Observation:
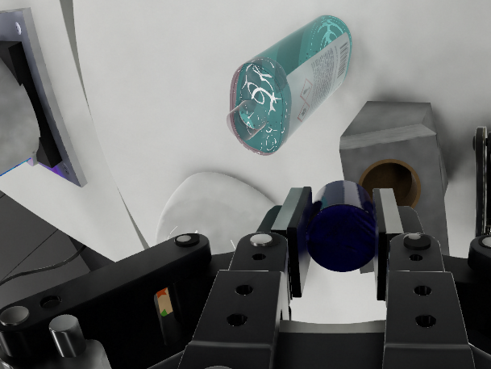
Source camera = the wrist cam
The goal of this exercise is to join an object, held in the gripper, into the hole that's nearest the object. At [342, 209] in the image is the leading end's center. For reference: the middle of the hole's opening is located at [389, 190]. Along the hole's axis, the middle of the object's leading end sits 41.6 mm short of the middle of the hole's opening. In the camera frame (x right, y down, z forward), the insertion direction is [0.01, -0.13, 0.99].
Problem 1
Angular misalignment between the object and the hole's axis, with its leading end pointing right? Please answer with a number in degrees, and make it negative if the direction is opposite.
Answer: 0
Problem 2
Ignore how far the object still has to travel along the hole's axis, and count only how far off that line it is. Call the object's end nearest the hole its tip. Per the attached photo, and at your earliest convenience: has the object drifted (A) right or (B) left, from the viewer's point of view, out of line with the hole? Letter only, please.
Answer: B
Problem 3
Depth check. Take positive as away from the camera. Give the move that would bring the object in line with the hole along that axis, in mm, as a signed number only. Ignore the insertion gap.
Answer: +8.7
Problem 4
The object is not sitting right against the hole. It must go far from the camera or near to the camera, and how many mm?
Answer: Far from the camera, by 8.7 mm.
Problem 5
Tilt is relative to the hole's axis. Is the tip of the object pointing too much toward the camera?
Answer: Yes
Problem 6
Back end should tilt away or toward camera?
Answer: toward
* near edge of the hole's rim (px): [384, 163]
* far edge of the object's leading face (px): [348, 236]
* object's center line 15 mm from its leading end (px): [342, 225]
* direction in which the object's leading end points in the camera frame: [0.01, -0.18, 0.98]
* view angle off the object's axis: 21°
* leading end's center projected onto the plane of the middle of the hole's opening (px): [343, 180]
